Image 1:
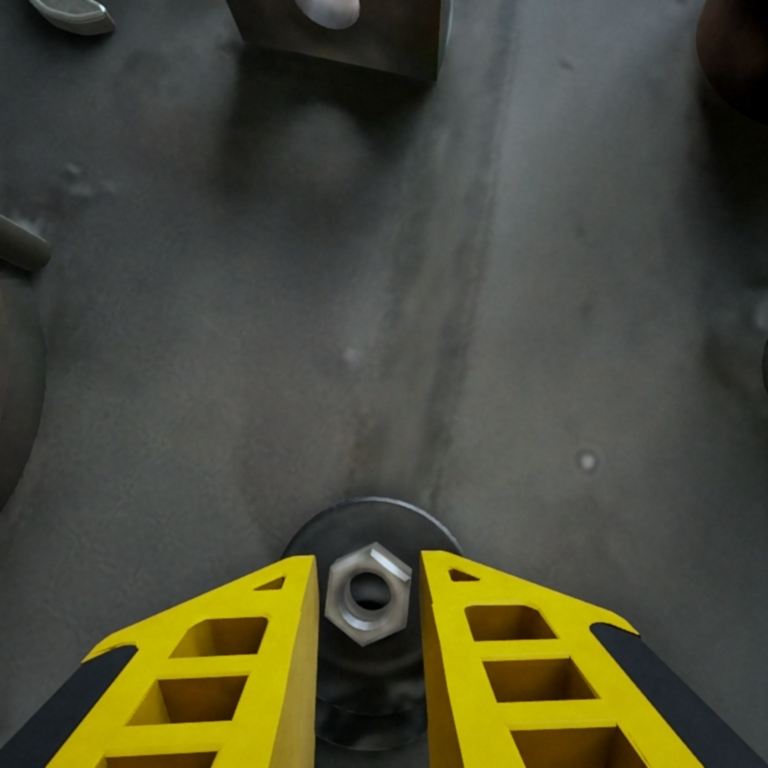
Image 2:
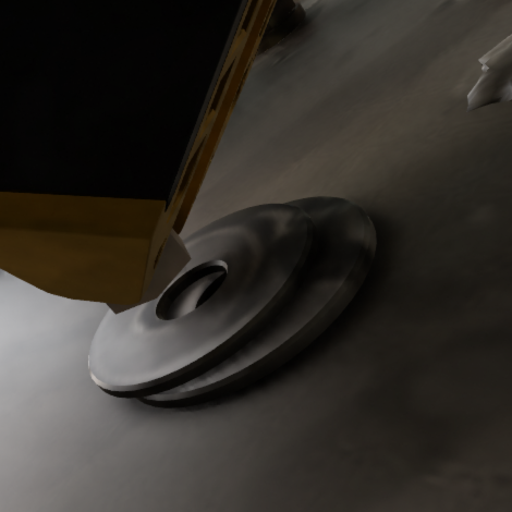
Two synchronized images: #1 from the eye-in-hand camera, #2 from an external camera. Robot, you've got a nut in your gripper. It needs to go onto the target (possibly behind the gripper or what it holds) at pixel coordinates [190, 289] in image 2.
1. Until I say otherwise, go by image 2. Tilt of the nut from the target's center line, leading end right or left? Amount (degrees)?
Right, 1°
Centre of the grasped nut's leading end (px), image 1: (371,586)
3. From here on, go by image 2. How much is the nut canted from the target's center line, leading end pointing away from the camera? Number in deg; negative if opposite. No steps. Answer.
+2
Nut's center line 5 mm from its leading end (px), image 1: (368,594)
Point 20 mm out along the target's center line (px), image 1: (361,641)
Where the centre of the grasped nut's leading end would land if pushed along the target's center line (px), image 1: (374,580)
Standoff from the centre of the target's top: 5.2 mm
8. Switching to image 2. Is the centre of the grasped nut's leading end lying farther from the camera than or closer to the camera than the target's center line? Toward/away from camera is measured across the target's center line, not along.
Farther
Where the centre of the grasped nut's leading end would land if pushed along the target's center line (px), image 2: (168,299)
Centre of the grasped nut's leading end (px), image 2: (149,276)
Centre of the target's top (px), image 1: (372,604)
